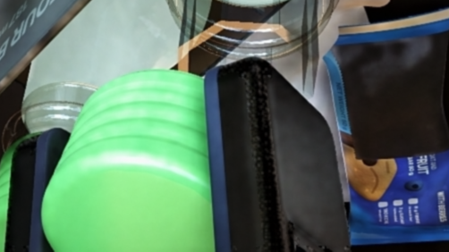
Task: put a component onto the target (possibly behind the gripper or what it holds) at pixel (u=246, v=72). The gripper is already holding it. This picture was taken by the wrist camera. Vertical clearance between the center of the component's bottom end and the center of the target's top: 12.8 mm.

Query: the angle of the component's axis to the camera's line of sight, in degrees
42
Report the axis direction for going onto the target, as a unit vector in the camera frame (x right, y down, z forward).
[0.16, -0.65, 0.74]
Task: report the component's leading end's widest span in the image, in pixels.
196
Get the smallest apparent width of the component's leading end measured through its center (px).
147
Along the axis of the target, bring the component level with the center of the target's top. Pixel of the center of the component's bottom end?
[181, 74]
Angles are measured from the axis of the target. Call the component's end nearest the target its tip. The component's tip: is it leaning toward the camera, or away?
away
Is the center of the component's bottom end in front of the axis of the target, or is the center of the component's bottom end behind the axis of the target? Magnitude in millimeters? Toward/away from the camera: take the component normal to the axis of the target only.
1.7 mm behind
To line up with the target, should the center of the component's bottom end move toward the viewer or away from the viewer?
toward
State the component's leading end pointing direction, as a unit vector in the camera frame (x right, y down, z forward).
[0.25, -0.50, 0.83]
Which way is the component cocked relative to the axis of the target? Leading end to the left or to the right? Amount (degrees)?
6° right
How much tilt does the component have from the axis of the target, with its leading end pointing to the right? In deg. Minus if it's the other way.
6
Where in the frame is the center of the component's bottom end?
[172, 145]
